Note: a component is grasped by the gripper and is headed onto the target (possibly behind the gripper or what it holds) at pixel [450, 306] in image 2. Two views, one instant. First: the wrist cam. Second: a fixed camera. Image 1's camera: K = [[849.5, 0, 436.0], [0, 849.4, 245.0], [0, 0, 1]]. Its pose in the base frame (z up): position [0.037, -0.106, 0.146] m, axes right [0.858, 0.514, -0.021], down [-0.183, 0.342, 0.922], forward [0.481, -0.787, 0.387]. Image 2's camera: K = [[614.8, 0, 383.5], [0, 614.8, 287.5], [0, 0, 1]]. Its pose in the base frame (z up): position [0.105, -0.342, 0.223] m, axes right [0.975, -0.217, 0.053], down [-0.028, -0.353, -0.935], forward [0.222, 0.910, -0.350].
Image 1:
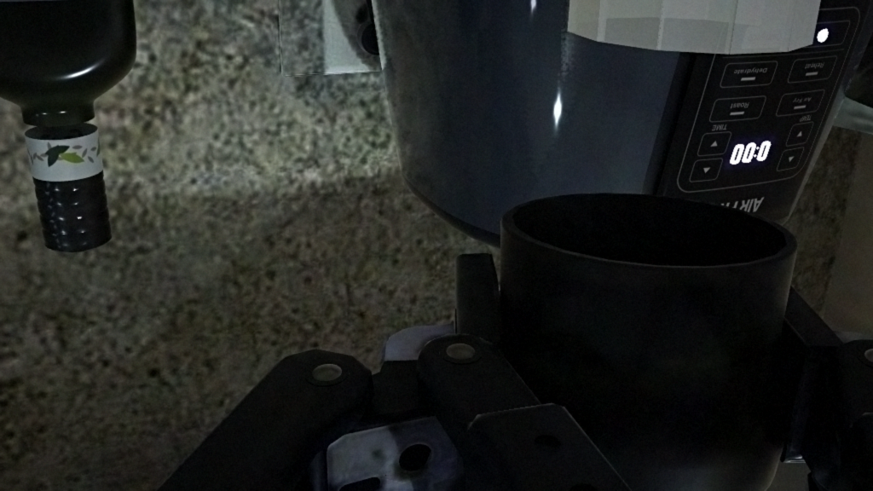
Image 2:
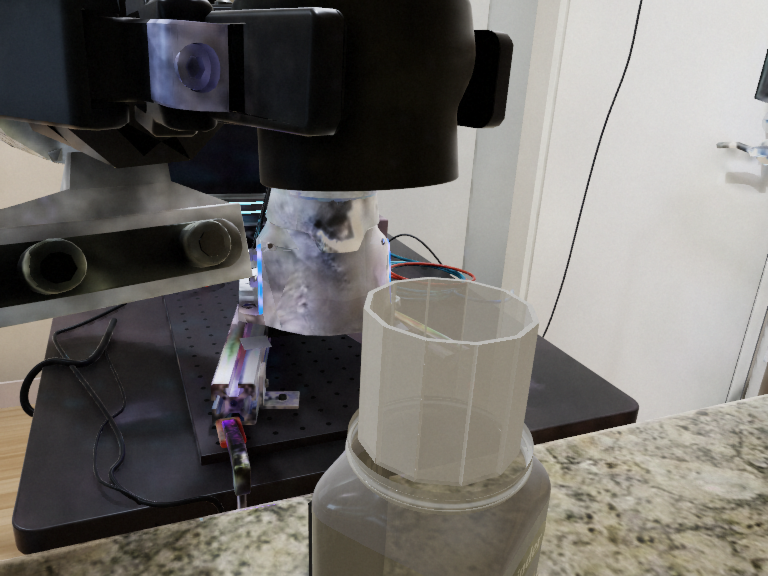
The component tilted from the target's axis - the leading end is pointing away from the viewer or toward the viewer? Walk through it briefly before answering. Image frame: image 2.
If it were straight, the component would be seen about 79° from end-on
It's seen about 84° from end-on
Its tail end leans 84 - 79 = 5° away from the viewer, so its leading end points toward the viewer
Answer: toward
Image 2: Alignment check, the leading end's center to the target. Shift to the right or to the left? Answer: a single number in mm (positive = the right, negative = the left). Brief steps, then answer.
Leading end at (360, 179), target at (450, 306)
Gap along the axis ≈ 27.0 mm
Pushed straight on, it lands at (355, 286)
Its miss has a component of 95.3 px to the left
Scale that way ≈ 4.06 px/mm
Offset = 95.3 / 4.06 = 23.5 mm
Answer: 23.5
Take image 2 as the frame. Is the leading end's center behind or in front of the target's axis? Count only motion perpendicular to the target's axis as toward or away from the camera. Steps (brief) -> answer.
Image 2: leading end at (360, 179), target at (450, 306)
Image 1: leading end at (645, 223), target at (684, 32)
Let g be the gap along the axis, d the offset away from image 2's camera, and s the offset to the right in image 2
s ≈ -23.5 mm
In image 2 it looks 27.9 mm out along the axis: 0.93 g + 0.37 d + 0.03 s = 27.9
In image 1 it looks -2.2 mm across the axis (right is positive): 0.89 d + 0.46 s = -2.2
Solving: g = 26.9 mm, d = 9.7 mm
Answer: behind
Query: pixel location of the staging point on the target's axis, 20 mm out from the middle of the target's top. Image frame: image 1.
(670, 142)
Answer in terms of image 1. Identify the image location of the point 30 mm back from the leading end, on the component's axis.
(629, 390)
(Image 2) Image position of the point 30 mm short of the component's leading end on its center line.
(356, 45)
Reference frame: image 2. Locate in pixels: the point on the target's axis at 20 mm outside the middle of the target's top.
(458, 225)
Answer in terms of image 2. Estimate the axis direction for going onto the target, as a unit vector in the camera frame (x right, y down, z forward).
[-0.05, 0.94, 0.35]
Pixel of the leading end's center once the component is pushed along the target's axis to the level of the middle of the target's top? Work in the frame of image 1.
(666, 56)
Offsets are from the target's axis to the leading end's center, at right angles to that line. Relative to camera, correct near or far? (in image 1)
Far
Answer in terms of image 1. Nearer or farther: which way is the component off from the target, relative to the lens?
Nearer
